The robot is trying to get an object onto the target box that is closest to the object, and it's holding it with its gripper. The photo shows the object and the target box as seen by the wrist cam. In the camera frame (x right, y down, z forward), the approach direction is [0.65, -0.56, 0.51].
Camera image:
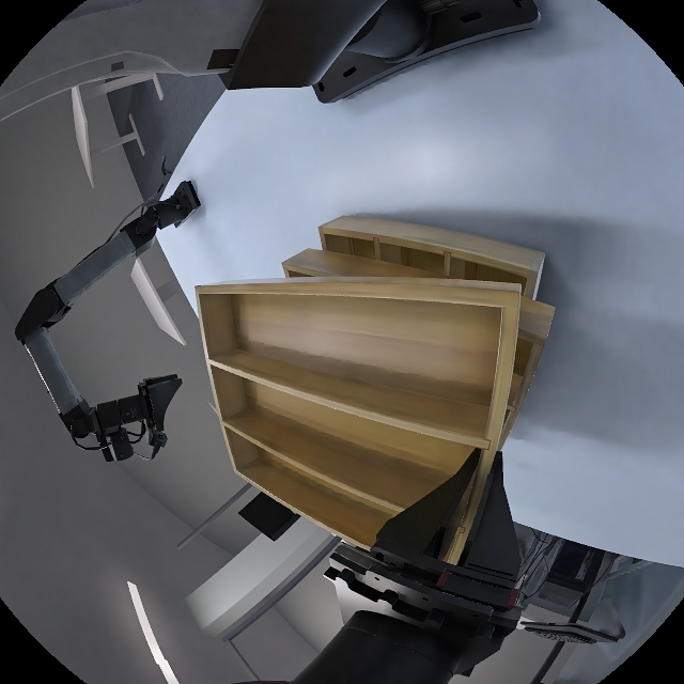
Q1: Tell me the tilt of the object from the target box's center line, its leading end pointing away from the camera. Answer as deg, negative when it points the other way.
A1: 23.0
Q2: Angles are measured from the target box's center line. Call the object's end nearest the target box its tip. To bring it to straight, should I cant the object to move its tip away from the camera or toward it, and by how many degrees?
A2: Tip toward the camera, 23.0°
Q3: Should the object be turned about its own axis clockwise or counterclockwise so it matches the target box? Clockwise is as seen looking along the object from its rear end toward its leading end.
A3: Clockwise
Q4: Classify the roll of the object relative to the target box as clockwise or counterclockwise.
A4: Counterclockwise
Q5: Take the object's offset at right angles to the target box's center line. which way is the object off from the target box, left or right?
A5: left
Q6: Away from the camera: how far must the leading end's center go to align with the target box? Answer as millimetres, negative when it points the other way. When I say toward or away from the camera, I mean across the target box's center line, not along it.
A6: 24.9
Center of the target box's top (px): [389, 380]
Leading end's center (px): [336, 410]
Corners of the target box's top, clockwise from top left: [280, 262], [547, 337], [483, 484], [323, 395]
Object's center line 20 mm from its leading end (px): [321, 422]
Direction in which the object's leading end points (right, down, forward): [0.58, -0.26, 0.77]
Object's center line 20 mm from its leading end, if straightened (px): [319, 427]
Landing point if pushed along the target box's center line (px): [387, 359]
